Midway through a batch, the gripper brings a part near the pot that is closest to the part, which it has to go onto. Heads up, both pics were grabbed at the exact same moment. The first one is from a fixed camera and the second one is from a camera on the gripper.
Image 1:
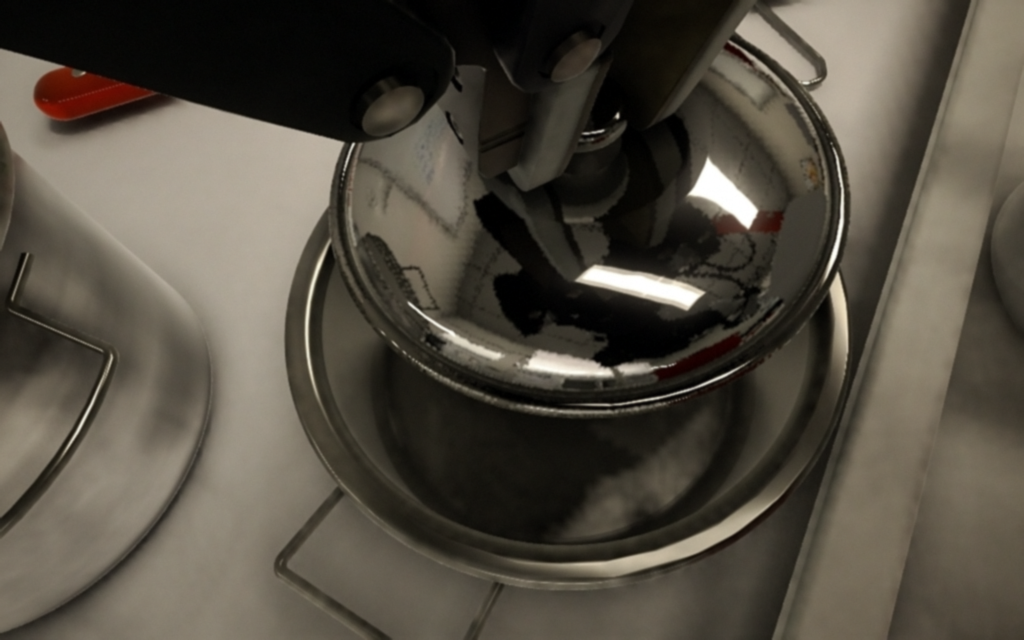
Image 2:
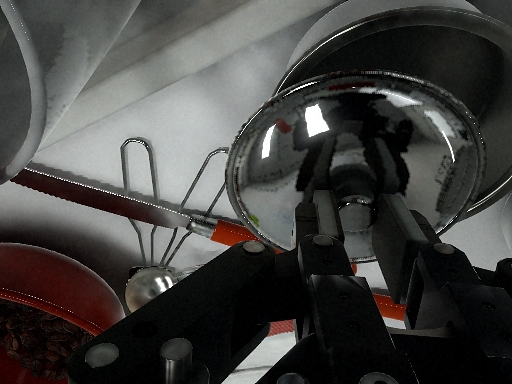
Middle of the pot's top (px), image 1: (557,283)
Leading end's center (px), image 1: (578,178)
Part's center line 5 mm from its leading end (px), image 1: (578,160)
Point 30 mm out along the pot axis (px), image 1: (555,168)
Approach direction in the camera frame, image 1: [0.07, 0.46, 0.88]
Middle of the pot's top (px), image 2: (400,146)
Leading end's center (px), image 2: (350,181)
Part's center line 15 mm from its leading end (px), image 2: (354,209)
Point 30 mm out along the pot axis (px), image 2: (413,205)
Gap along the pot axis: 2.6 mm
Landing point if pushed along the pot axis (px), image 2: (350,176)
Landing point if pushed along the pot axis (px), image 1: (577,187)
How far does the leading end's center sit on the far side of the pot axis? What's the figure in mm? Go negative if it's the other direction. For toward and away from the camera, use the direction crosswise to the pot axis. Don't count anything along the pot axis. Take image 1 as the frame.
21.9
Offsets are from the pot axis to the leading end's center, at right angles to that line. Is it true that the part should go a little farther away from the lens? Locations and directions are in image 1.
No
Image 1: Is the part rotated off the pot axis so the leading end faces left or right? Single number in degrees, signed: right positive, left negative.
0.9
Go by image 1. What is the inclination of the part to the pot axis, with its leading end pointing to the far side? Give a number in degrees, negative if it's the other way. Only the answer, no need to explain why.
1.0
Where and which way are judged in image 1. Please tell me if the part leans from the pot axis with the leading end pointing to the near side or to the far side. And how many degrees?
Far side, 1.0°
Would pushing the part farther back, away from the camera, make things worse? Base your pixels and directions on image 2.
Yes
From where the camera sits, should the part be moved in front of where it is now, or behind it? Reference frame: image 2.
in front
